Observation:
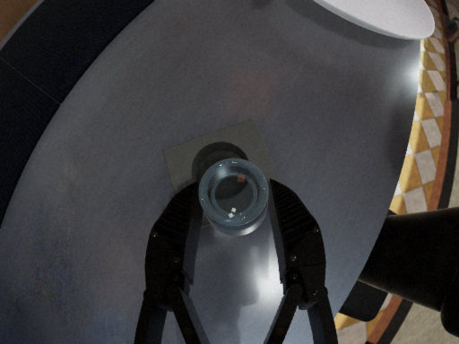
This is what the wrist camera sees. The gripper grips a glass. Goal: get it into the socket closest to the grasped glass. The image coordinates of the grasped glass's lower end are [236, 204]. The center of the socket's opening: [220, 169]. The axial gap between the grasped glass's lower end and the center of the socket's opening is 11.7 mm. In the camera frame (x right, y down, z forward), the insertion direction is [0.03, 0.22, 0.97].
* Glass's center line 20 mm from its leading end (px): [234, 198]
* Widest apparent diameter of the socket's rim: 59 px
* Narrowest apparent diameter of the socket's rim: 57 px
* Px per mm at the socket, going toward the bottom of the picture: 1.1
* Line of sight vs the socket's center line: 14 degrees
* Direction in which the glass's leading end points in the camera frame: [0.06, 0.34, 0.94]
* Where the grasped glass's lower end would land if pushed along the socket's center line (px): [236, 205]
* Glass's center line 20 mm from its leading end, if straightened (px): [235, 202]
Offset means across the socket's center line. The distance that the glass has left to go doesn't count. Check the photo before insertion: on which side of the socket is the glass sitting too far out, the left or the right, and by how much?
The right, 13.2 mm
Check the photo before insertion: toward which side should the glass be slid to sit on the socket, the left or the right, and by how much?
The left, 13.2 mm
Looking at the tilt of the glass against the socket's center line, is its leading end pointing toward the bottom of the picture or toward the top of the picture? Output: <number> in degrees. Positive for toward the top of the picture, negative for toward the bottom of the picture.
-7
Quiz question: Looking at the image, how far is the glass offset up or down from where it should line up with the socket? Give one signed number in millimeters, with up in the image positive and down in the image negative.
-30.9 mm
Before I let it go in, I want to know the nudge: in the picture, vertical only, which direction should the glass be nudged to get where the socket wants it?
Up
